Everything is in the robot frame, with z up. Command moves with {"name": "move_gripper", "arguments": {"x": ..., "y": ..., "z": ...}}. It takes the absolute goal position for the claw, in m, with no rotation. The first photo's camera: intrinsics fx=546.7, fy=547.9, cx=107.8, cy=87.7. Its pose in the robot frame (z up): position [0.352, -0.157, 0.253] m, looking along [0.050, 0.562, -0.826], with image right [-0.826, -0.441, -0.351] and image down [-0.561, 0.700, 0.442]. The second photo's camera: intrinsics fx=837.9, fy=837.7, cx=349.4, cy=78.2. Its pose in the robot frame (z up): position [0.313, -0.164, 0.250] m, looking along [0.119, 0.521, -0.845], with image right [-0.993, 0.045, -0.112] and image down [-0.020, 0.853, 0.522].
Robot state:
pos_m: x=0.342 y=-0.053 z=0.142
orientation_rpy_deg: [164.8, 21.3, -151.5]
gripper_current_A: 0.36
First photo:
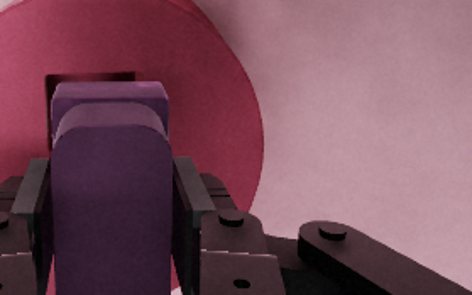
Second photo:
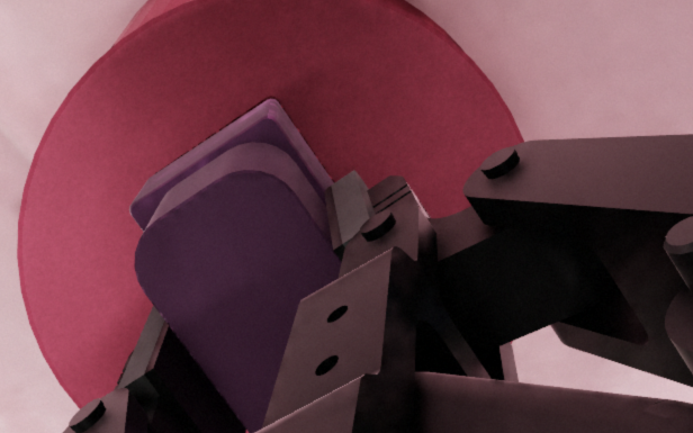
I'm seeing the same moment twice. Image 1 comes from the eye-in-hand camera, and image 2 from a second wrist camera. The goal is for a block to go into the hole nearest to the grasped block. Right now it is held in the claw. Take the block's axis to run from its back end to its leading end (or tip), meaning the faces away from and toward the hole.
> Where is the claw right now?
x=0.342 y=-0.053 z=0.142
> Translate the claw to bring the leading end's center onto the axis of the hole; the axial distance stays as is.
{"name": "move_gripper", "arguments": {"x": 0.341, "y": -0.048, "z": 0.144}}
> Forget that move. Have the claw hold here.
{"name": "move_gripper", "arguments": {"x": 0.342, "y": -0.053, "z": 0.142}}
